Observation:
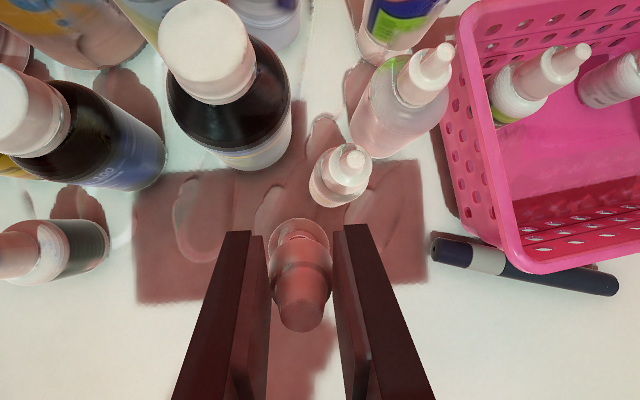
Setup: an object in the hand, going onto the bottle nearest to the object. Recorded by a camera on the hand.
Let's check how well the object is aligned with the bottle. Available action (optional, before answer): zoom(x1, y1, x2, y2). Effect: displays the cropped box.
zoom(240, 210, 360, 330)
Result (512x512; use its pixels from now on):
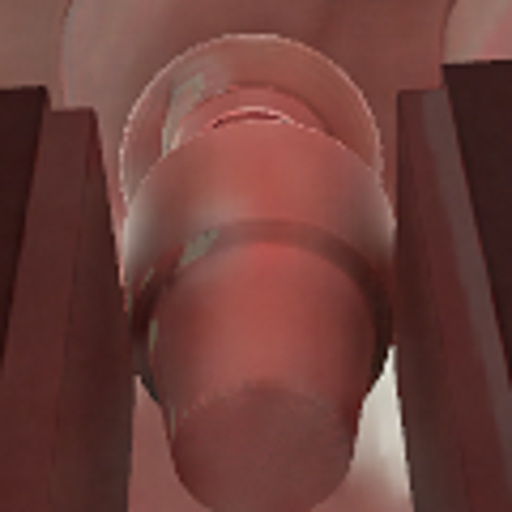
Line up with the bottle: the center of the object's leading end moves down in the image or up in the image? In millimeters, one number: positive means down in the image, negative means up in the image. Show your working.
Leading end at [259, 240], bottle at [253, 184]
Gap along the axis ≈ 35.2 mm
Pushed straight on, it lands at [256, 187]
Its miss has a component of 3.2 px down in the image
Scale that way ≈ 10.2 px/mm
Offset = 3.2 / 10.2 = 0.3 mm
Answer: -0.3
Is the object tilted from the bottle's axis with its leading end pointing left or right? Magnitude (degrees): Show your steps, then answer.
Leading end at [259, 240]
20 mm back along its center line: [262, 412]
If it were straight, that would be at [263, 291]
The difference has a component of 0.2 px left
At about 17.09 px/mm, that's 0.2 / 17.09 = 0.0 mm
Its rear end leans asin(0.0 / 20) = 0° that way
Answer: 0°
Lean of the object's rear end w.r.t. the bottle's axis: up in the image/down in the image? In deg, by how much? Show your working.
Leading end at [259, 240]
20 mm back along its center line: [262, 412]
If it were straight, that would be at [263, 291]
The difference has a component of 126.7 px down in the image
At about 17.33 px/mm, that's 126.7 / 17.33 = 7.3 mm
Its rear end leans asin(7.3 / 20) = 21° that way, so its leading end points up in the image
Answer: down, 21°
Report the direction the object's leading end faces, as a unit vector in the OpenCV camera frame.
[-0.07, -0.31, 0.95]
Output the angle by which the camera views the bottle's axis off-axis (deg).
6°
